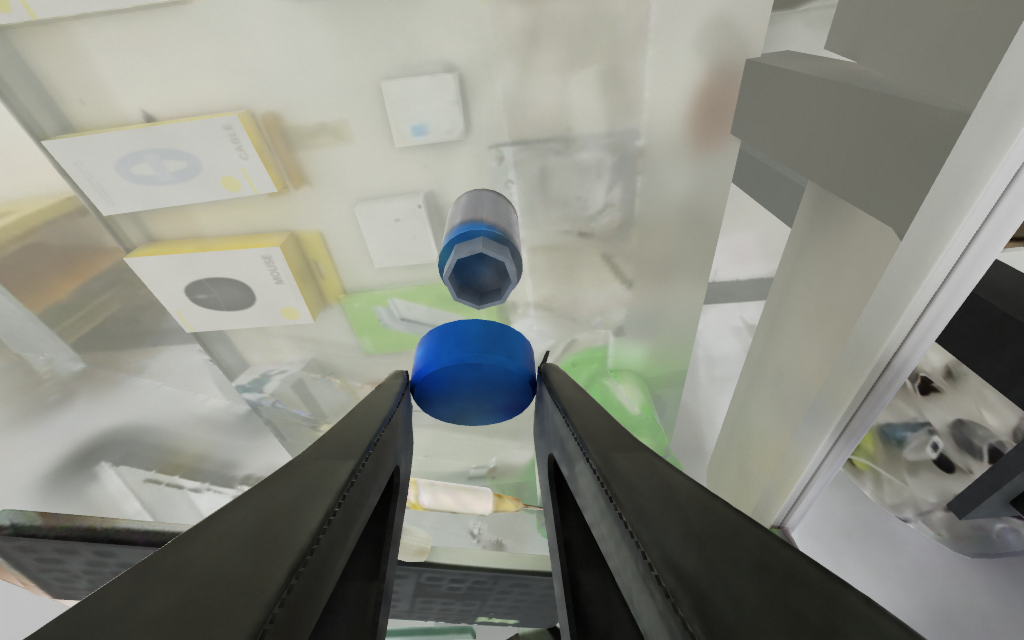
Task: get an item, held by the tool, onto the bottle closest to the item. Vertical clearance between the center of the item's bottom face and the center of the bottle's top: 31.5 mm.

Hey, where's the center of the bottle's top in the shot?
[479, 280]
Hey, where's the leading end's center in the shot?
[475, 358]
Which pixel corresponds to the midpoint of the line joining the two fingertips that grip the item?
[475, 388]
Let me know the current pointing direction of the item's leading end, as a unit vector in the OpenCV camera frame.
[-0.04, -0.74, 0.67]
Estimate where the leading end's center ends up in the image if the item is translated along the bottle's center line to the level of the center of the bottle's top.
[479, 279]
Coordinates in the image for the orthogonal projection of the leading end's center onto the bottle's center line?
[475, 359]
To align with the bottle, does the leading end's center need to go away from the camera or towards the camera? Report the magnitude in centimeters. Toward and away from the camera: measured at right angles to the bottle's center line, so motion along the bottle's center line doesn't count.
away, 0.02 cm
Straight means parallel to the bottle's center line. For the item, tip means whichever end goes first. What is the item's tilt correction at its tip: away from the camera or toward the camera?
The tip needs 9° away from the camera.
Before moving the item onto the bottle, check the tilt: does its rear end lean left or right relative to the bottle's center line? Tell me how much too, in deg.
right, 1°
